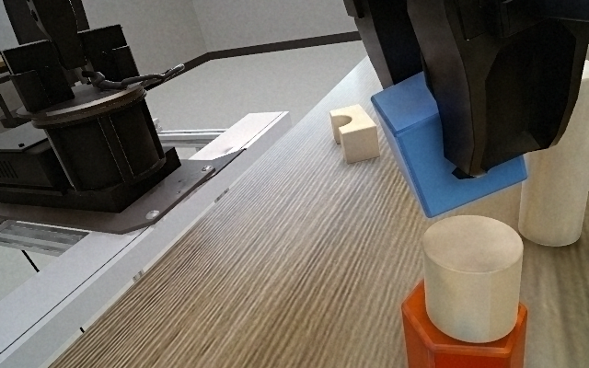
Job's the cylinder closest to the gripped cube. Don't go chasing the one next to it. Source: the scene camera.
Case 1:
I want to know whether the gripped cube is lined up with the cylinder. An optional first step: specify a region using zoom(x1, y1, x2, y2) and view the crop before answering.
zoom(299, 78, 589, 368)
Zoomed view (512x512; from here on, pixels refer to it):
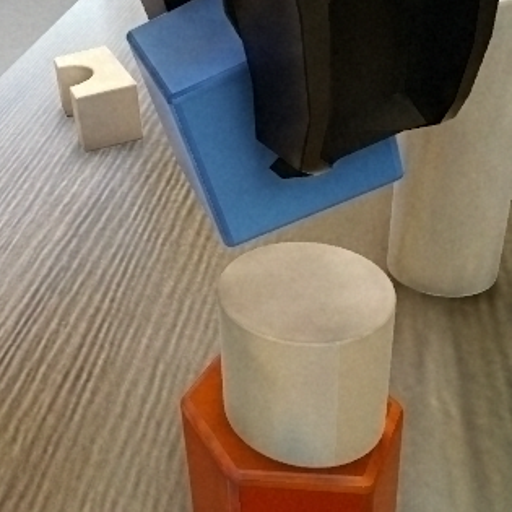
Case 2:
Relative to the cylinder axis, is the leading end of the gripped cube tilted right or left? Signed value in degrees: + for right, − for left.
+13
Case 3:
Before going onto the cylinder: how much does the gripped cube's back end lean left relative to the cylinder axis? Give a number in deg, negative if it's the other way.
+13
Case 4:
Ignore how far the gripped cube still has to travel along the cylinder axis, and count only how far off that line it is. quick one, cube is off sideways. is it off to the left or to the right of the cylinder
to the left
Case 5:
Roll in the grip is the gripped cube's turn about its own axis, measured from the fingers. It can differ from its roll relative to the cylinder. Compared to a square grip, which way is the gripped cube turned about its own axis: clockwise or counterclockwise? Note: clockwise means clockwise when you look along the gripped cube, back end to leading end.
Clockwise
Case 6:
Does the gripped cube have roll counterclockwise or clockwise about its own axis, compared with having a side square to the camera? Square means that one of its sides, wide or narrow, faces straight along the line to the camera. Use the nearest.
Counterclockwise
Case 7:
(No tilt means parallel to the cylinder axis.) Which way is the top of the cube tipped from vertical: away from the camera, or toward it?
toward
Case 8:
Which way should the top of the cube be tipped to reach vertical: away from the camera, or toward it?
away
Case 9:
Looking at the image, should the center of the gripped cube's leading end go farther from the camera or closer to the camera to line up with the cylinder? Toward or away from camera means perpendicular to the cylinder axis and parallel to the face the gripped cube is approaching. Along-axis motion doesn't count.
Closer
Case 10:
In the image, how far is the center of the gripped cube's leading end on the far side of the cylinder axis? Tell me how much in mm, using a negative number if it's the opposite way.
+4
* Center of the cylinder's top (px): (302, 286)
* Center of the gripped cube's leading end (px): (278, 169)
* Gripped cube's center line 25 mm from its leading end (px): (236, 42)
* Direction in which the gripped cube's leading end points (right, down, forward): [0.44, 0.76, 0.47]
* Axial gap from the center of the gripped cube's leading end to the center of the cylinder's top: 21 mm
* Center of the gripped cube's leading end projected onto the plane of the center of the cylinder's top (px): (280, 271)
